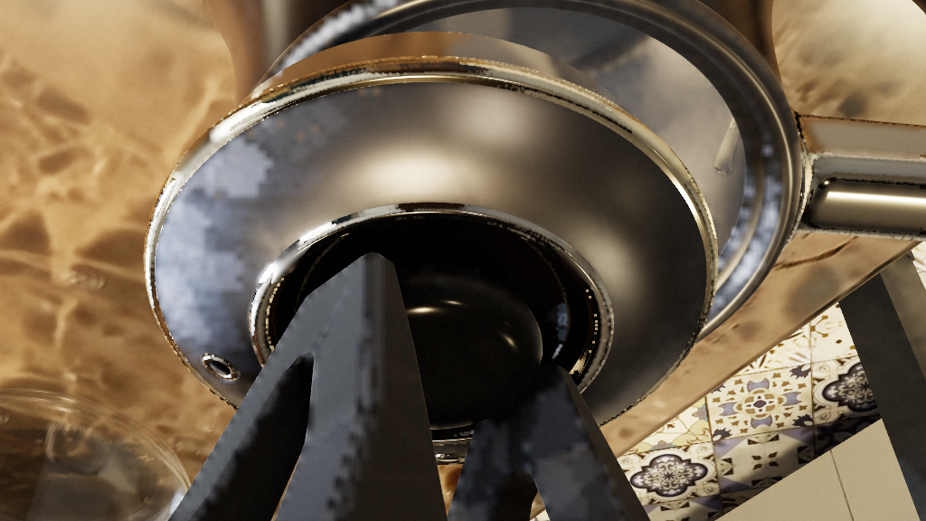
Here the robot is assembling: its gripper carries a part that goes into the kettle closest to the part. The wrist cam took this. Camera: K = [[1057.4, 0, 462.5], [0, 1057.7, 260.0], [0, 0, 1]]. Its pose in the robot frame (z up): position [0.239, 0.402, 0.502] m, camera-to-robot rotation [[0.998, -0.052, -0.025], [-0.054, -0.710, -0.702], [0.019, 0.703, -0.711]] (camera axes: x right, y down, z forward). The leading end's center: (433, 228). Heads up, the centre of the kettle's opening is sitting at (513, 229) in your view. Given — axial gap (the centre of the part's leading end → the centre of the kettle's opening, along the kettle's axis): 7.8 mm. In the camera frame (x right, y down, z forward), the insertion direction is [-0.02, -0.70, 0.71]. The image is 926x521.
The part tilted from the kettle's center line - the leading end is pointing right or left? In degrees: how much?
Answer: Right, 0.5°
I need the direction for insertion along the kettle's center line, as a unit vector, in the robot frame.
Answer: [0.00, 0.00, -1.00]
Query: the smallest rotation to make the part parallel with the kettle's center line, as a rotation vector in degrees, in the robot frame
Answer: [0, 0, 0]
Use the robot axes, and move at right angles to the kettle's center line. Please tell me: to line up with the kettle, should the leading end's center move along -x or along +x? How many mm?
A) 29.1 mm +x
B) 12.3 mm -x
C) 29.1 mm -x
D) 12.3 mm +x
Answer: D
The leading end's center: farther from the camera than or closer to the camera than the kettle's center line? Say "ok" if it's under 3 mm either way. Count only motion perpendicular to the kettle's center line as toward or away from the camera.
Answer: Closer
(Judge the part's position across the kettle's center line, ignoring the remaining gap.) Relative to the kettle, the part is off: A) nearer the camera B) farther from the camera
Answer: A
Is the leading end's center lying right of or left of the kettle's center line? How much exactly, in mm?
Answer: Left, 12.4 mm
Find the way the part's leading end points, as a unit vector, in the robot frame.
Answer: [0.01, 0.00, -1.00]
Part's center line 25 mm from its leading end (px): (431, 357)
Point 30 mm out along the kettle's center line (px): (524, 375)
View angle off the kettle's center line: 43.1°
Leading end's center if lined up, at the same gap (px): (516, 263)
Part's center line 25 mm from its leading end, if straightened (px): (433, 356)
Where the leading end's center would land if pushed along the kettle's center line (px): (433, 194)
